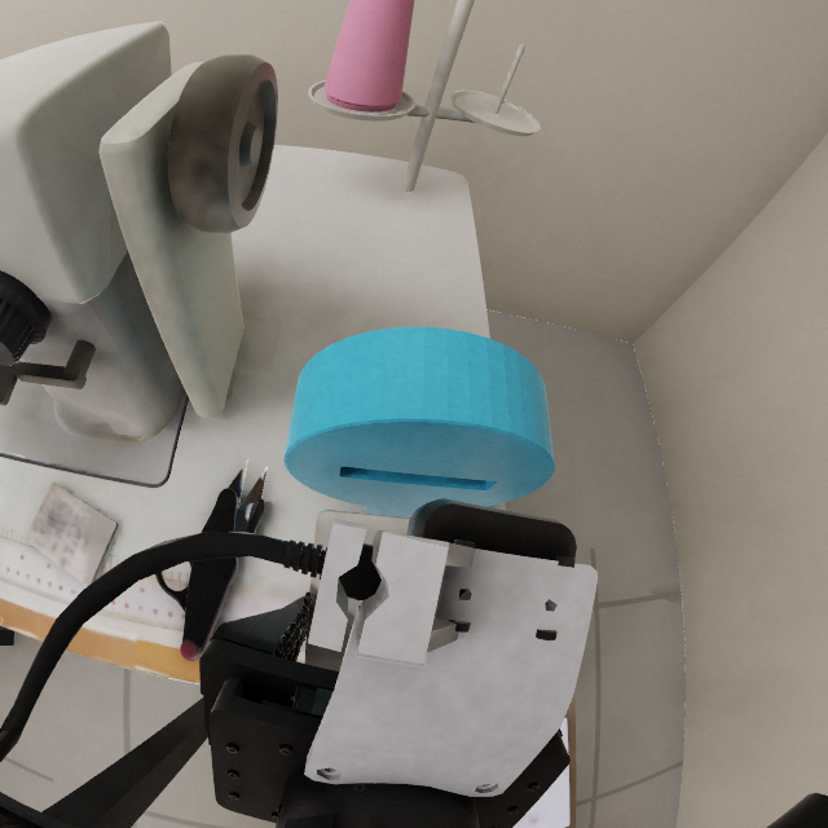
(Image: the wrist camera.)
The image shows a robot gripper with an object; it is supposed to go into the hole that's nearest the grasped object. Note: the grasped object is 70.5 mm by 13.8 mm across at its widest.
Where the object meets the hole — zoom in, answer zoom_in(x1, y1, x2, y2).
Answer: zoom_in(230, 400, 550, 720)
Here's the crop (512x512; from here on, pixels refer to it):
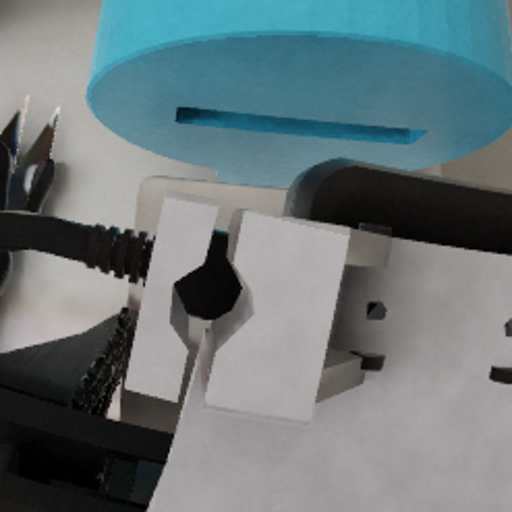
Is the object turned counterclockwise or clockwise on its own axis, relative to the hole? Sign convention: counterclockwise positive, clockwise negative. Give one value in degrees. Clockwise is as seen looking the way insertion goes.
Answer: 2
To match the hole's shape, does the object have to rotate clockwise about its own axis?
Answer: Yes
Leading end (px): [258, 186]
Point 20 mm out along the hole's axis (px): [300, 196]
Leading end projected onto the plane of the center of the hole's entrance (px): [260, 143]
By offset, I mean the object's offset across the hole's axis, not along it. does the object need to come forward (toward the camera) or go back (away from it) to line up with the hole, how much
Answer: forward, 17 mm
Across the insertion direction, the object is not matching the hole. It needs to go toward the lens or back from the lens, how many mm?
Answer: Toward the lens, 17 mm.
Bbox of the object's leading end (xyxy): [144, 173, 373, 196]
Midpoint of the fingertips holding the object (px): [247, 356]
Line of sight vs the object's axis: 87°
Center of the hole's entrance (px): [302, 127]
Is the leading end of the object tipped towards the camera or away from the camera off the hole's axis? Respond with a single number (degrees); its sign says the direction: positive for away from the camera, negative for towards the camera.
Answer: -10
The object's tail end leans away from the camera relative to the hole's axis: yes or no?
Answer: Yes
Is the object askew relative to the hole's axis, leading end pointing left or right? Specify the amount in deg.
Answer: 2° right
